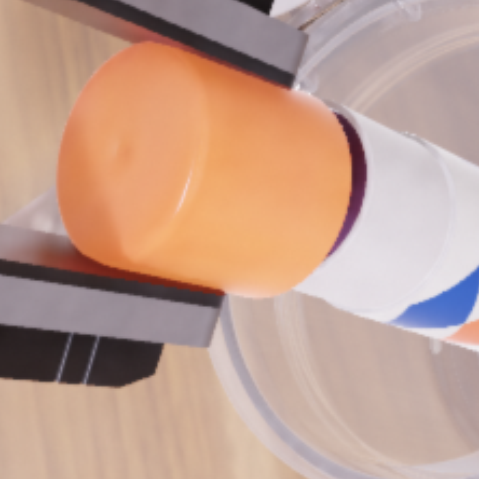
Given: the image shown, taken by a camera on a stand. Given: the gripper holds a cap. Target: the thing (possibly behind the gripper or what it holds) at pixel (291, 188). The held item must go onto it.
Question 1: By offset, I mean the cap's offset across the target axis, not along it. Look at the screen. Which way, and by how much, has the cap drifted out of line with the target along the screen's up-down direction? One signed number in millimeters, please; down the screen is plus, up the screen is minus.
+1.6 mm
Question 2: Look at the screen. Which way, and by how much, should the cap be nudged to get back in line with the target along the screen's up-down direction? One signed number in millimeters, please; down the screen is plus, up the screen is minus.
-1.6 mm
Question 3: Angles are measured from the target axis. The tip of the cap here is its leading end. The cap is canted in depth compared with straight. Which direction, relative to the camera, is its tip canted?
Toward the camera
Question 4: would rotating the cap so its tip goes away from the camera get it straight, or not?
yes
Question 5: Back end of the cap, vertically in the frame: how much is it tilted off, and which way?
4°, down
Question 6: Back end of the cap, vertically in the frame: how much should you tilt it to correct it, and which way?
4°, up
